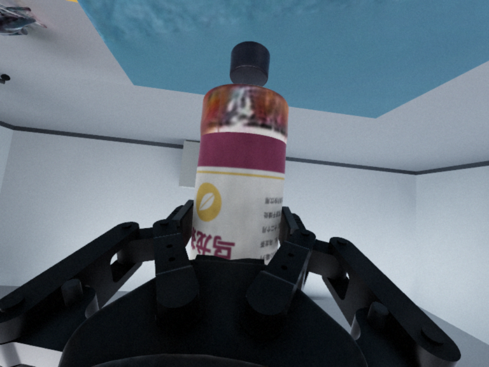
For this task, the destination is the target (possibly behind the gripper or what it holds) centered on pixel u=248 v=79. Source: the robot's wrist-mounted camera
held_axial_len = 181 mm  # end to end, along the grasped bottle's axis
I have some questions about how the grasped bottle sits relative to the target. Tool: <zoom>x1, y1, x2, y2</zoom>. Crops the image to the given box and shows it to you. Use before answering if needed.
<zoom>90, 0, 370, 280</zoom>
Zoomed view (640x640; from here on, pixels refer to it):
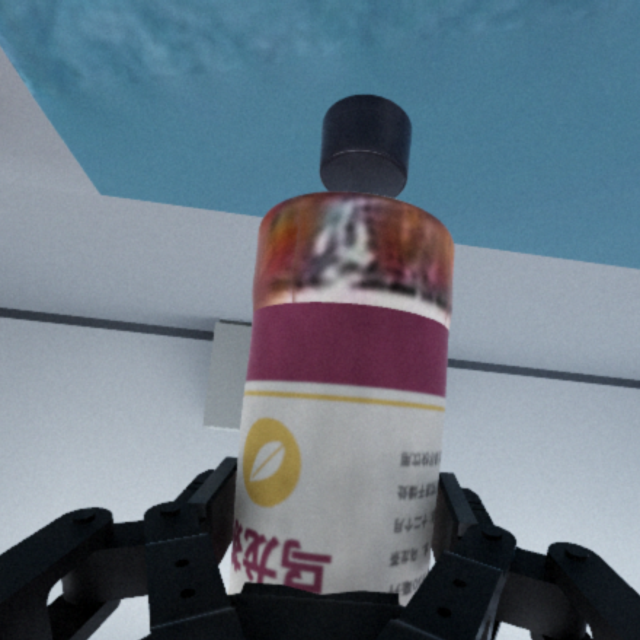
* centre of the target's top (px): (362, 181)
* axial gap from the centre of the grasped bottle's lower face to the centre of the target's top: 20.7 mm
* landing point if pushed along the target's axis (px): (362, 173)
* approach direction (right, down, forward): [0.09, -0.99, 0.09]
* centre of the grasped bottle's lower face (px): (357, 233)
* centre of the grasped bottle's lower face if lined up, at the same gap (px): (357, 239)
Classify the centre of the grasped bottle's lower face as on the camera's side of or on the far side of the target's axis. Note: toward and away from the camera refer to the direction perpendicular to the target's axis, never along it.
camera's side
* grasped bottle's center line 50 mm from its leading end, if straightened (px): (343, 383)
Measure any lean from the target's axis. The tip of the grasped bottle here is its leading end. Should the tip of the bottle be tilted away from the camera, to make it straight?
Yes
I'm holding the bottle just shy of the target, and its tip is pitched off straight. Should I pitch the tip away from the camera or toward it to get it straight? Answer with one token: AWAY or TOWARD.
AWAY
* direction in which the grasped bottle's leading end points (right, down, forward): [0.08, -1.00, -0.01]
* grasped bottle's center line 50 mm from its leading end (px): (344, 385)
